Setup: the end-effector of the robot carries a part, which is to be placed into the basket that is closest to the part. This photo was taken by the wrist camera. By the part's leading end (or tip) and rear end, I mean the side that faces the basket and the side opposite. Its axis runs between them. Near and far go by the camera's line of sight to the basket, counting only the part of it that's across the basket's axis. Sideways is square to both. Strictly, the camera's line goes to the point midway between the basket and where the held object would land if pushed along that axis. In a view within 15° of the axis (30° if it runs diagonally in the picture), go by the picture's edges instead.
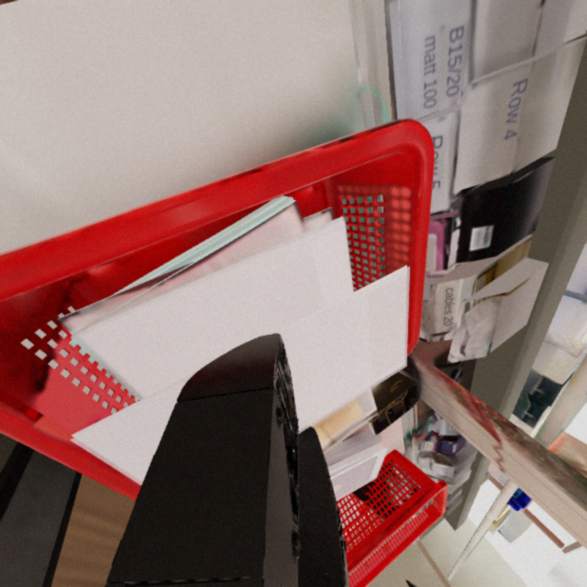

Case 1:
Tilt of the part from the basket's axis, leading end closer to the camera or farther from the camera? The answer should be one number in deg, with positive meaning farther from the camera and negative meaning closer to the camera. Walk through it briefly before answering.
Leading end at (291, 388)
10 mm back along its center line: (298, 401)
If it were straight, that would be at (298, 401)
The difference has a component of 0.1 px closer to the camera
At about 1.07 px/mm, that's 0.1 / 1.07 = 0.1 mm
Its rear end leans asin(0.1 / 10) = 1° that way, so its leading end points farther from the camera
Final answer: 1
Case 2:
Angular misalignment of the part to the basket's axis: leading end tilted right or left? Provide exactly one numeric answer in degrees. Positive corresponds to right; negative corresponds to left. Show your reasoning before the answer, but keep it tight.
Leading end at (291, 388)
10 mm back along its center line: (298, 401)
If it were straight, that would be at (298, 401)
The difference has a component of 0.1 px left
At about 1.86 px/mm, that's 0.1 / 1.86 = 0.1 mm
Its rear end leans asin(0.1 / 10) = 1° that way, so its leading end points right
Final answer: 1
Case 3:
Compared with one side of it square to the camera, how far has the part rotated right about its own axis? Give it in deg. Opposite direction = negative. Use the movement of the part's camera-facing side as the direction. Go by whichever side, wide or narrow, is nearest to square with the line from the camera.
4
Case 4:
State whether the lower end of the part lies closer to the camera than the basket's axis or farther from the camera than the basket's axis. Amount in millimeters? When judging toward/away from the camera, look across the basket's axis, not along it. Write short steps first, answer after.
Leading end at (291, 388), basket at (277, 346)
Gap along the axis ≈ 18.6 mm
Pushed straight in, it lands at (279, 367)
Its miss has a component of 18.1 px farther from the camera
Scale that way ≈ 1.11 px/mm
Offset = 18.1 / 1.11 = 16.3 mm
Final answer: Farther, 16.3 mm
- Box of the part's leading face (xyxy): [71, 265, 406, 506]
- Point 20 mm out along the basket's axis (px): (291, 368)
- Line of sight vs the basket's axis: 44 degrees
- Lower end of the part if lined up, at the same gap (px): (290, 366)
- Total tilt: 1 degree
